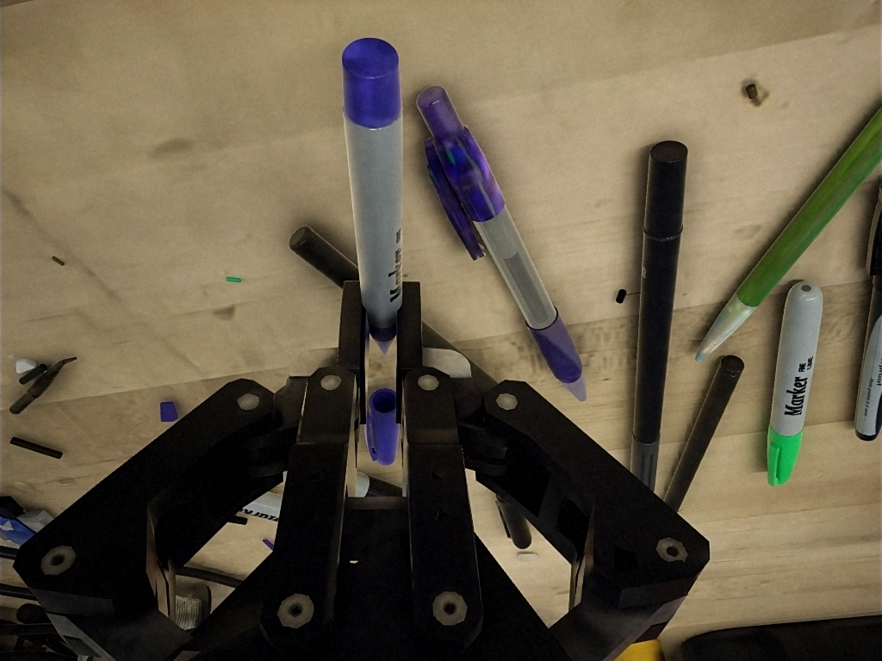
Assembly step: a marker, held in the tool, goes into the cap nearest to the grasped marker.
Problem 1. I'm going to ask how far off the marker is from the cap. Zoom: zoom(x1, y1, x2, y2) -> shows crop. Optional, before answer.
zoom(270, 270, 460, 460)
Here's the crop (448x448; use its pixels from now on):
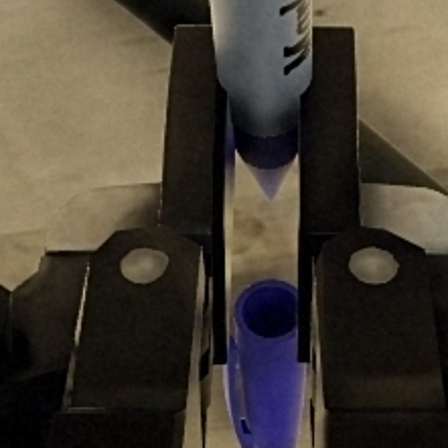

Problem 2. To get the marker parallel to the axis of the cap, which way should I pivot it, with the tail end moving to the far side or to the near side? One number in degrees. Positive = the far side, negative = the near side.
10

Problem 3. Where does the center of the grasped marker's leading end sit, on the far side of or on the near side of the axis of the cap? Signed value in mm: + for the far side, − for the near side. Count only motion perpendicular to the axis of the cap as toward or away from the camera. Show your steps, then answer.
Leading end at (271, 199), cap at (271, 311)
Gap along the axis ≈ 35.4 mm
Pushed straight in, it lands at (273, 321)
Its miss has a component of 10.3 px to the near side
Scale that way ≈ 5.56 px/mm
Offset = 10.3 / 5.56 = 1.9 mm
Answer: -1.9
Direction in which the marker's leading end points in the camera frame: [-0.06, 0.42, 0.90]
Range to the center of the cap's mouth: 25.0 cm
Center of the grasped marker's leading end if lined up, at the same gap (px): (268, 188)
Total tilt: 10°
